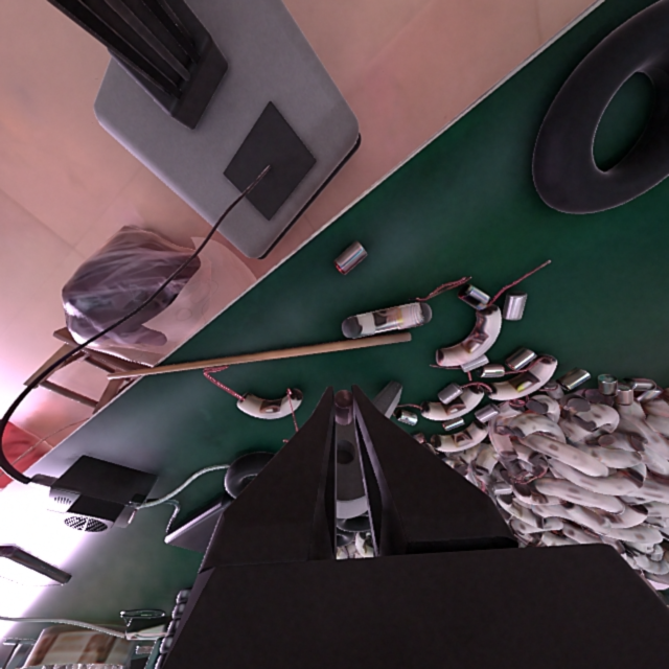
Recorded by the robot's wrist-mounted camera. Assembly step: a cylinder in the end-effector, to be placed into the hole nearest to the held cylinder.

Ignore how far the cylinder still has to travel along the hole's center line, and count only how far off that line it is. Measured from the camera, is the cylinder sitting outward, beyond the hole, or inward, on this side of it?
Outward
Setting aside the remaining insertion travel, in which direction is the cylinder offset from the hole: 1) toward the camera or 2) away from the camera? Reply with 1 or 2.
2
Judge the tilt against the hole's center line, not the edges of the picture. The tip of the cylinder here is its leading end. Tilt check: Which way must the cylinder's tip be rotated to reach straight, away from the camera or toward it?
The tip must be rotated 10° toward the camera.
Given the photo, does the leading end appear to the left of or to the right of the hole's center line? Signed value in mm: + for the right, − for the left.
-1
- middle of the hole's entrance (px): (343, 451)
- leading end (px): (343, 416)
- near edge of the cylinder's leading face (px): (343, 425)
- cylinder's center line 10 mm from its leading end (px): (343, 406)
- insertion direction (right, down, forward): [0.00, 0.87, 0.49]
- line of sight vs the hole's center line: 31 deg
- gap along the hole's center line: 26 mm
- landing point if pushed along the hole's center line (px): (342, 443)
